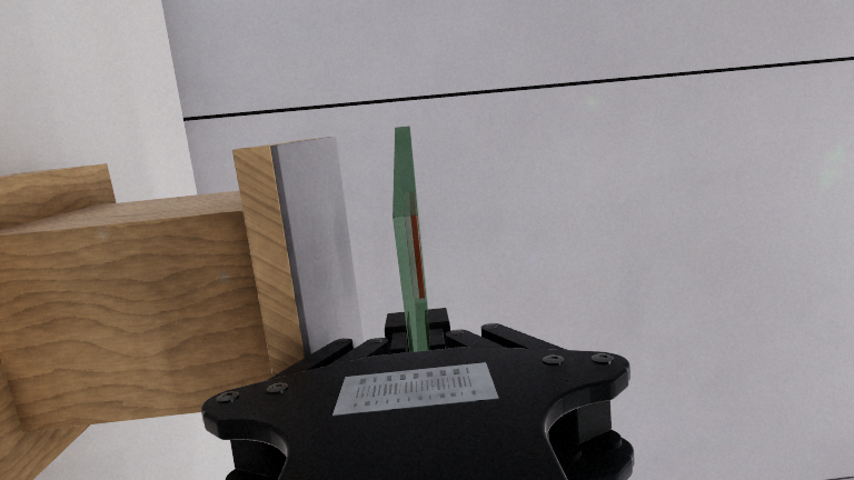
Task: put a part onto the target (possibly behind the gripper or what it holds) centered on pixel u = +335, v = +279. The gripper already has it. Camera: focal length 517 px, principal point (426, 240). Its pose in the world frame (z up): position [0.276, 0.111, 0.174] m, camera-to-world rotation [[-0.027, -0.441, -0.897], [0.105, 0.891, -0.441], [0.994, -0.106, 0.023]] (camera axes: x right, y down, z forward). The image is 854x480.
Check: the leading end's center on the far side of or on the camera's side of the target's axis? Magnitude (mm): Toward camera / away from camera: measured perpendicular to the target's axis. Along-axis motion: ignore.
Unclear from this view: somewhere between 10.0 mm to the camera's side and 2.0 mm to the far side. A closer look or another angle would help.
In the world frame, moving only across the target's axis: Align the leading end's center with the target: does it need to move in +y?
no
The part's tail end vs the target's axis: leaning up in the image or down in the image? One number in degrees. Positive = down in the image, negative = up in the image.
+0.4
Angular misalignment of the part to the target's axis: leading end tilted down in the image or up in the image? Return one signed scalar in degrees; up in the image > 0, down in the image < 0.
+0.4
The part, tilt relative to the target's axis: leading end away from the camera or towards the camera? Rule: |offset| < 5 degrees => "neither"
neither
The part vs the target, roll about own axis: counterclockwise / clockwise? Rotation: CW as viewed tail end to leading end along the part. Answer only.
counterclockwise
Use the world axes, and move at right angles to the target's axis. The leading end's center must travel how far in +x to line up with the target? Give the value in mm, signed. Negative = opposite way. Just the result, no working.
-0.8
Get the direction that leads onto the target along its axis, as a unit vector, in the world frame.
[0.00, 0.00, -1.00]
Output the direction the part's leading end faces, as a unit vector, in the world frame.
[-0.01, -0.01, -1.00]
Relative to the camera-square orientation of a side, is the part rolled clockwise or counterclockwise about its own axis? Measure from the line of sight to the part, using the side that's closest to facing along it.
counterclockwise
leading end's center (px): (407, 275)
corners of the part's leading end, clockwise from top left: (394, 127), (414, 304), (423, 467), (392, 217)
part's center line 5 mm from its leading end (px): (419, 273)
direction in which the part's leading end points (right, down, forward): [-1.00, 0.10, -0.01]
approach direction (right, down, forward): [-0.99, 0.11, -0.02]
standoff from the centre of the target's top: 28.5 mm
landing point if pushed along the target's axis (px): (335, 282)
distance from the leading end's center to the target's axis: 2.1 mm
